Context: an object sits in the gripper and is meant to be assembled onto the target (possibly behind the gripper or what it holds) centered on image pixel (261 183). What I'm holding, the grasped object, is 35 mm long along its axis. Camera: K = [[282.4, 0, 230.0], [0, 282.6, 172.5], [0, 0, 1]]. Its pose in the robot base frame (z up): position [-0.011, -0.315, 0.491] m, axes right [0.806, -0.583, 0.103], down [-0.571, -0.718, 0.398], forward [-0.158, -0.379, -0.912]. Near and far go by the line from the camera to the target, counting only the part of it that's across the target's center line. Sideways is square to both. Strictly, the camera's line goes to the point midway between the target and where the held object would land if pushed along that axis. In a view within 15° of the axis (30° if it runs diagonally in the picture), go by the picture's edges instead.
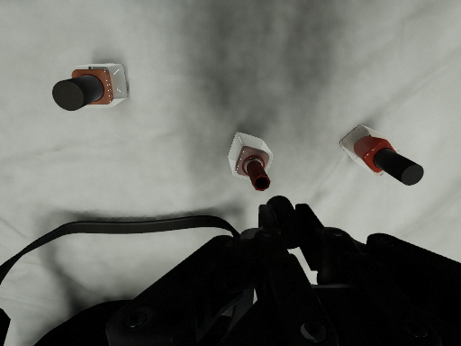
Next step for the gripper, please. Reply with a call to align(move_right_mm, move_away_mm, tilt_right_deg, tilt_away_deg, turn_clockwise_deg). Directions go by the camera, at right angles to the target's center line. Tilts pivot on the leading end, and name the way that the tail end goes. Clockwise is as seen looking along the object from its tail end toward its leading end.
align(-2.9, -9.8, 1, 7, 0)
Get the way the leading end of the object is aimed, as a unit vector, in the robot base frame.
[0.00, -0.12, -0.99]
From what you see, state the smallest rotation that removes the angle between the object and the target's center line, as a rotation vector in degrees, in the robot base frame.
[7, 0, 0]
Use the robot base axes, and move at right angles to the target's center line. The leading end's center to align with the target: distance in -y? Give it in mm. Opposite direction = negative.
-10
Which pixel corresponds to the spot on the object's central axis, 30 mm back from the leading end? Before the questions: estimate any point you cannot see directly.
(288, 231)
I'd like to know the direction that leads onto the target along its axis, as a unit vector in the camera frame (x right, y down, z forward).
[-0.10, -0.40, 0.91]
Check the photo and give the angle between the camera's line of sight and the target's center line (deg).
28°
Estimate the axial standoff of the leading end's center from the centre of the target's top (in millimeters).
21 mm
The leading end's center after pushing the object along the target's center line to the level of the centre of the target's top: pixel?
(270, 192)
